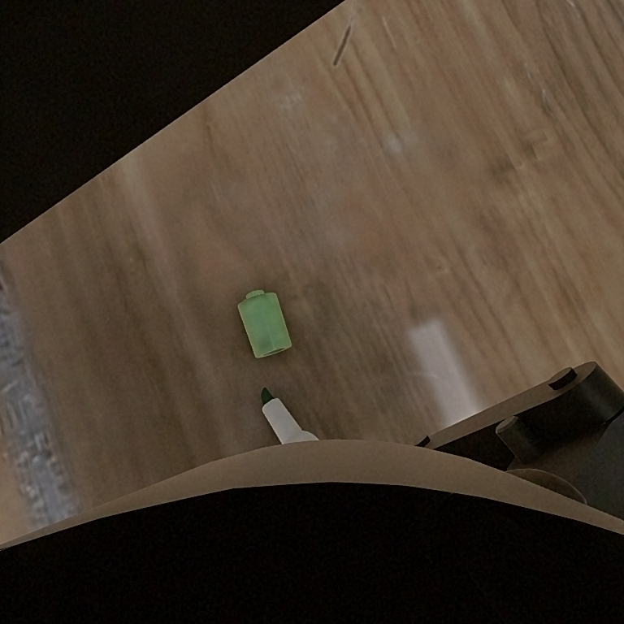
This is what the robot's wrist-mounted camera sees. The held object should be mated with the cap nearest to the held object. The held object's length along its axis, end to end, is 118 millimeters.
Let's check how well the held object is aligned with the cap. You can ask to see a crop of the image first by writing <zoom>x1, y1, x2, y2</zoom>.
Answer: <zoom>190, 340, 340, 490</zoom>
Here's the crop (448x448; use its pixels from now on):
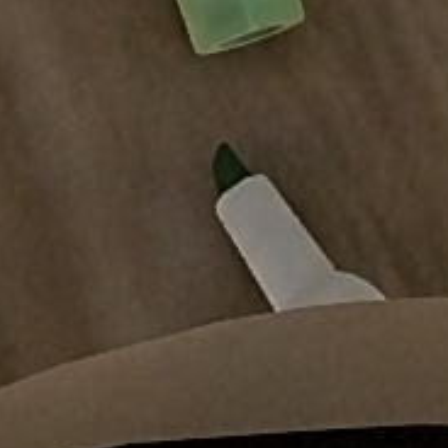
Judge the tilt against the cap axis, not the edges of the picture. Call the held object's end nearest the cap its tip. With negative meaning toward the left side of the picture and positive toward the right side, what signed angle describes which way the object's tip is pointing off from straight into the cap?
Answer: -15°
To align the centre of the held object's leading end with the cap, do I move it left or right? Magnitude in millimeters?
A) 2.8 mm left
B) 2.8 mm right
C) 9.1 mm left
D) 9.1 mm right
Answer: D
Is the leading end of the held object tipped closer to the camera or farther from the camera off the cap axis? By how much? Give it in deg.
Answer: 16° farther
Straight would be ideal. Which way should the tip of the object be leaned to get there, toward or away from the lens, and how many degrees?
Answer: Toward the lens, 16°
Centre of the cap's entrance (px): (251, 36)
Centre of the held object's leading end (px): (217, 148)
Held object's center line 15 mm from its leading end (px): (277, 238)
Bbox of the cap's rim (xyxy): [218, 24, 284, 47]
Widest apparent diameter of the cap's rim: 70 px
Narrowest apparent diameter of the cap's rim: 7 px
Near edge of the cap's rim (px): (251, 32)
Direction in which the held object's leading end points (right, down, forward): [-0.57, -0.73, 0.37]
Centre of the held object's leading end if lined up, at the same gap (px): (281, 125)
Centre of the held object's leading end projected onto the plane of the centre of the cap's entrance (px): (188, 57)
